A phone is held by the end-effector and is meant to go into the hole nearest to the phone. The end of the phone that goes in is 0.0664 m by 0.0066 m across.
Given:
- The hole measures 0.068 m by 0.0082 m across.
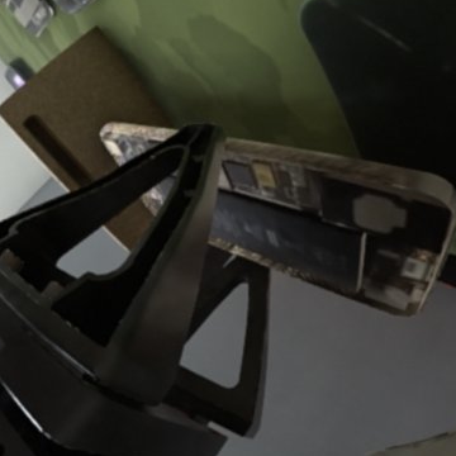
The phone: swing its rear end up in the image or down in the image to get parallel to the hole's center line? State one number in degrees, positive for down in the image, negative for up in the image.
-1

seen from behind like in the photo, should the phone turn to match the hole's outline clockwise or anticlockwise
anticlockwise

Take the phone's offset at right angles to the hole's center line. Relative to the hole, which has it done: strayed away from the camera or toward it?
away

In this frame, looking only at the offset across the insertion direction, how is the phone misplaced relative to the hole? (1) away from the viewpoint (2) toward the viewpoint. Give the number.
1

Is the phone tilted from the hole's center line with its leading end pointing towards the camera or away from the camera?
towards

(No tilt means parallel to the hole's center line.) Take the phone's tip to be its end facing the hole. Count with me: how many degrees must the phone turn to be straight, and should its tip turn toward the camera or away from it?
13 degrees, away from the camera.

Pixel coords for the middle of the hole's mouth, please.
(75, 169)

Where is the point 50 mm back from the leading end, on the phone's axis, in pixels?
(208, 199)

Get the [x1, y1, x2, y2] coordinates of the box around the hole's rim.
[21, 111, 123, 221]

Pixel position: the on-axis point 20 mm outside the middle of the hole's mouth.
(87, 174)

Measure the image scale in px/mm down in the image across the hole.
2.1

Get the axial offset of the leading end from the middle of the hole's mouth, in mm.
6.0 mm

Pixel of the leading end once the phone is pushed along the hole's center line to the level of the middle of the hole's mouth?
(126, 173)

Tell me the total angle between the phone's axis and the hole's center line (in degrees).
13 degrees

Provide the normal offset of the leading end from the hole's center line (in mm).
27.4 mm
